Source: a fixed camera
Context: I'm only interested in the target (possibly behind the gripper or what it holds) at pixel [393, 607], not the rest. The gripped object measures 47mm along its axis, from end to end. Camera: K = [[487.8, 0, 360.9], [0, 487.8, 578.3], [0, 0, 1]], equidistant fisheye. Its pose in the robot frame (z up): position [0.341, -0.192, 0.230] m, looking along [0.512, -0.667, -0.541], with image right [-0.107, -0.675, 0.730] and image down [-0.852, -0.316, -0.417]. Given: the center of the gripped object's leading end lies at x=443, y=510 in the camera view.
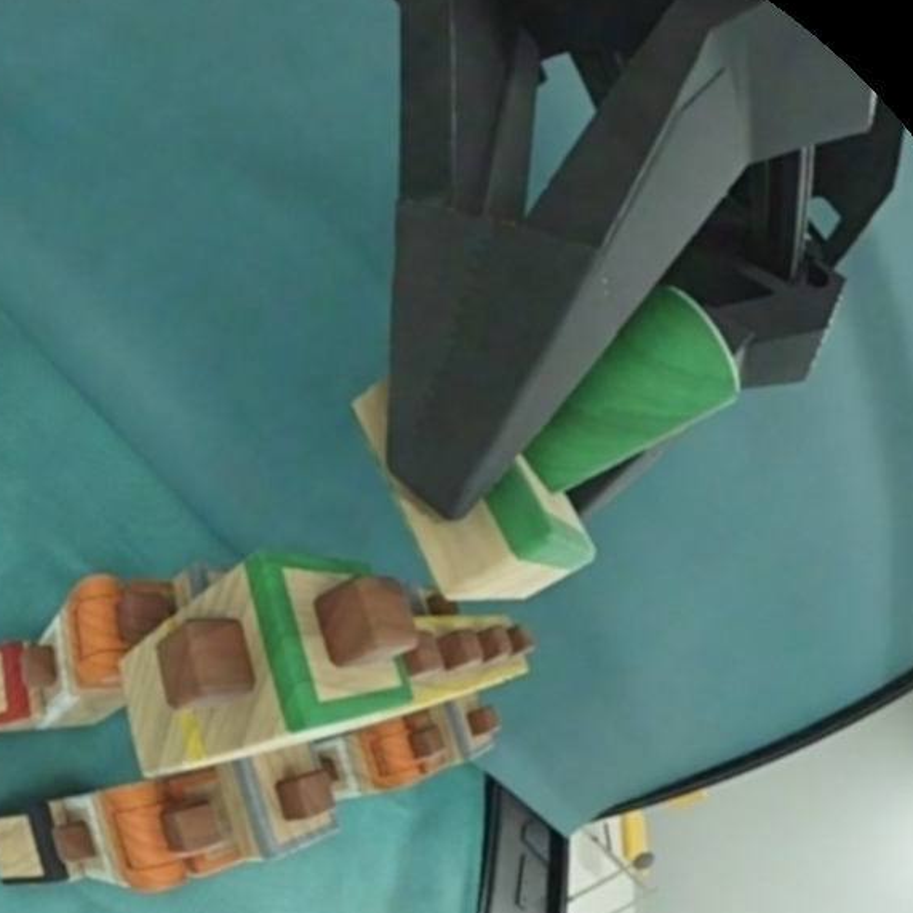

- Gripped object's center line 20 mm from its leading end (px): x=551, y=438
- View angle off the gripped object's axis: 71°
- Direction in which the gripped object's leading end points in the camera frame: [-0.71, 0.47, 0.52]
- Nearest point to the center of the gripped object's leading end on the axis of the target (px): x=473, y=566
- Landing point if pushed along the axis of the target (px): x=366, y=556
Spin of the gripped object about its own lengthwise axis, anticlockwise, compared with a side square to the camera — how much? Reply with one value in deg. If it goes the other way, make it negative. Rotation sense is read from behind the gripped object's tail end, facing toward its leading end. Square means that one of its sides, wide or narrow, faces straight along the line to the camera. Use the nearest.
-22
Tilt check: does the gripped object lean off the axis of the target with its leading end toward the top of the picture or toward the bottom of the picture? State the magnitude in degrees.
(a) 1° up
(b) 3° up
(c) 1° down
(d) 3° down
d
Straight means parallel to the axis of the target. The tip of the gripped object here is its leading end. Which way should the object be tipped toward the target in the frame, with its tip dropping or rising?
rising
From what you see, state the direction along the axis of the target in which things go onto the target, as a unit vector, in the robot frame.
[0.00, 0.00, -1.00]
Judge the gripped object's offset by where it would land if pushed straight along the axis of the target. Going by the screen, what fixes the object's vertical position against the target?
Bring it lower
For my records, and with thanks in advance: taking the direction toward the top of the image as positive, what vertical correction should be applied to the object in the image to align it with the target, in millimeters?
-9.7 mm
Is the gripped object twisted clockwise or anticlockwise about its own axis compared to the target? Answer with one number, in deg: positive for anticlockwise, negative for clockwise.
2
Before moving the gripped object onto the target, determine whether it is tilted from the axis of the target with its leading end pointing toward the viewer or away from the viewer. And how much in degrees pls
1° toward
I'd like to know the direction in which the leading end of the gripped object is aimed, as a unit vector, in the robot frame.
[-0.06, -0.01, -1.00]
